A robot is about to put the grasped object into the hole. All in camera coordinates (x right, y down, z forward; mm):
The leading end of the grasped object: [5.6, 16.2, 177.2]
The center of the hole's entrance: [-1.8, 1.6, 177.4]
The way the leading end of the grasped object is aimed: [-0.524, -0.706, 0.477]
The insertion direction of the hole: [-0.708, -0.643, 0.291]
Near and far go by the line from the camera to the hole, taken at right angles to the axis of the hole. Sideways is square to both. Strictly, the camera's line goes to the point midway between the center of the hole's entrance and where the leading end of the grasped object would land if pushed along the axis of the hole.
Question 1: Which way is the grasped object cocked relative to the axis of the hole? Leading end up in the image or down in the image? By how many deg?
10° up

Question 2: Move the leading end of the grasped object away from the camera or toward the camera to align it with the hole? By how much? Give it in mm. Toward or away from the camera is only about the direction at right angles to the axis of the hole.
4 mm toward

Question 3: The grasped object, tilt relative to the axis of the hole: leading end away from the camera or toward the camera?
away

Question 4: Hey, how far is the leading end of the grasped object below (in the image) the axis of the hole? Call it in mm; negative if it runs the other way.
6
